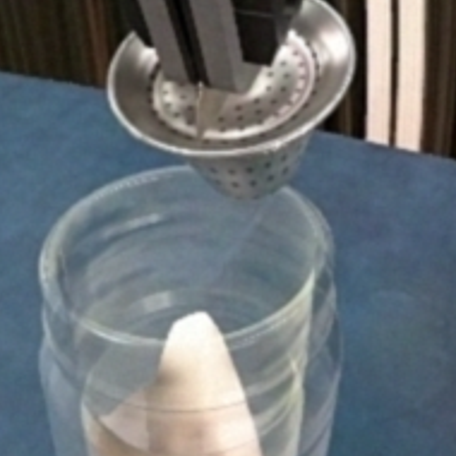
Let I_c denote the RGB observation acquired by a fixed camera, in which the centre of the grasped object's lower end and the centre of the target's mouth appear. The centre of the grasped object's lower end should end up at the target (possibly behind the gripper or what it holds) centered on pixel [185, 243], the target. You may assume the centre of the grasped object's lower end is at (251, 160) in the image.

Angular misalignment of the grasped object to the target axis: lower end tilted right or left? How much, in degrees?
right, 7.3°

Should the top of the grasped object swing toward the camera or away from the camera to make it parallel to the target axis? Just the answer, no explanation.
away

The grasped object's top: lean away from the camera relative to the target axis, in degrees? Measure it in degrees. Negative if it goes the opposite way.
-15.1

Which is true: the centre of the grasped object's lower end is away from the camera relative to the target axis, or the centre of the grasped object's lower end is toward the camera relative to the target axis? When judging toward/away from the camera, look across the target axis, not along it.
away

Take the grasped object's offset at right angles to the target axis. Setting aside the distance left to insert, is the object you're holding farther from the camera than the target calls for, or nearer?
Farther

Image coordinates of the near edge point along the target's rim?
(181, 338)

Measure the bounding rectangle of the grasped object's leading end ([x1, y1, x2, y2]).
[200, 123, 301, 201]

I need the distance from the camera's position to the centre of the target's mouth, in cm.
14.7 cm

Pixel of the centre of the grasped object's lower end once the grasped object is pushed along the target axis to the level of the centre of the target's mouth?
(251, 173)

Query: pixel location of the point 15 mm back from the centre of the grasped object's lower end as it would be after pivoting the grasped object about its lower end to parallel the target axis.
(247, 94)

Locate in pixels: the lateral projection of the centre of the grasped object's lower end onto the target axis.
(184, 230)
